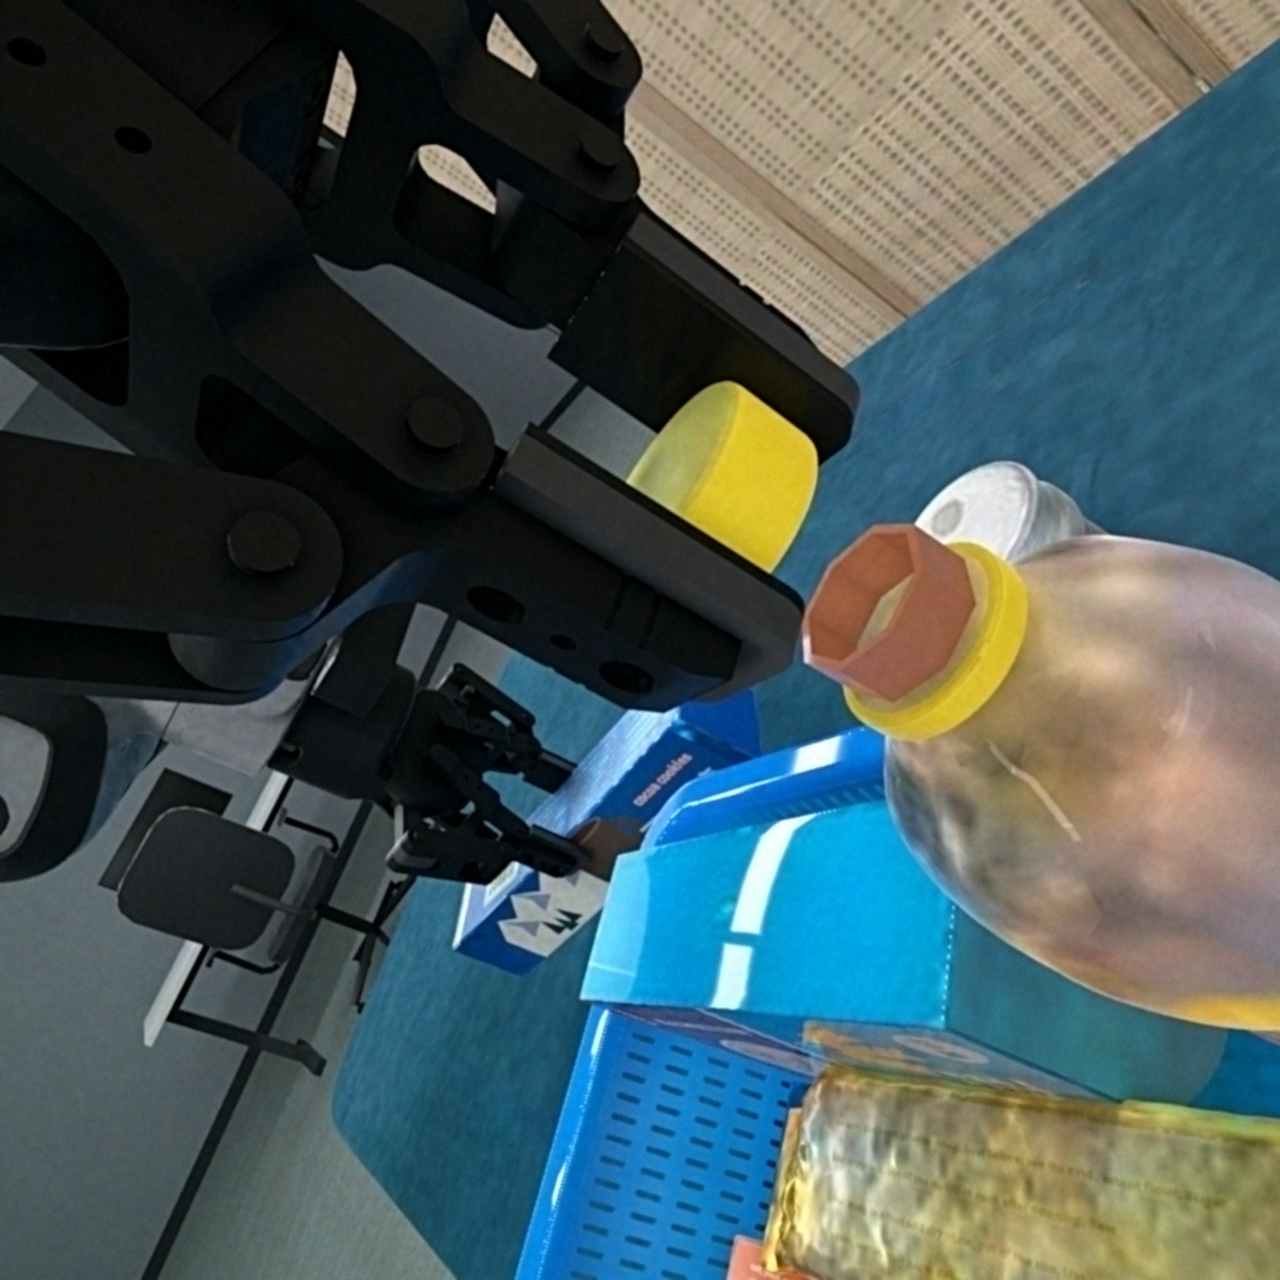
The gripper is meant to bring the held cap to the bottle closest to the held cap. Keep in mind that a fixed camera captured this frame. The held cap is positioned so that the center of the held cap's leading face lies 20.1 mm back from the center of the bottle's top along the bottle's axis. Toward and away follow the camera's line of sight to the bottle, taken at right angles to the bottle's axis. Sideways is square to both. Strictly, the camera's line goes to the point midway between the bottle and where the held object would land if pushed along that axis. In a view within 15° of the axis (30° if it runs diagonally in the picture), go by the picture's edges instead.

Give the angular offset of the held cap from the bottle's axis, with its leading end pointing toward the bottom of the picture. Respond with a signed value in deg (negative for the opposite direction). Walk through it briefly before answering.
Leading end at (743, 536)
10 mm back along its center line: (681, 494)
If it were straight, that would be at (680, 496)
The difference has a component of 2.6 px toward the top of the picture
At about 8.09 px/mm, that's 2.6 / 8.09 = 0.3 mm
Its rear end leans asin(0.3 / 10) = 2° that way, so its leading end points toward the bottom of the picture
Answer: 2
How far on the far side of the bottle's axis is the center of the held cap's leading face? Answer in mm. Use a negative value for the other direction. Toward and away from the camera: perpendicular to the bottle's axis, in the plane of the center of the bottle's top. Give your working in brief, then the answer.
Leading end at (743, 536), bottle at (857, 594)
Gap along the axis ≈ 20.1 mm
Pushed straight on, it lands at (858, 608)
Its miss has a component of 8.2 px nearer to the camera
Scale that way ≈ 3.74 px/mm
Offset = 8.2 / 3.74 = 2.2 mm
Answer: -2.2
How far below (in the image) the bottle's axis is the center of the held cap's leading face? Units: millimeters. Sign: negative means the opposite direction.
1.5
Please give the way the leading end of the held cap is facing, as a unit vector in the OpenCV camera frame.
[0.81, 0.48, 0.34]
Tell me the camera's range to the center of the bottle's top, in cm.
12.6 cm
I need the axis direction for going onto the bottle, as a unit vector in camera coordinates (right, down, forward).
[0.82, 0.45, 0.34]
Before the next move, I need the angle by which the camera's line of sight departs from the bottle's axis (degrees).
60°
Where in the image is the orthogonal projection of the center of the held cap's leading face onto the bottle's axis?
(744, 522)
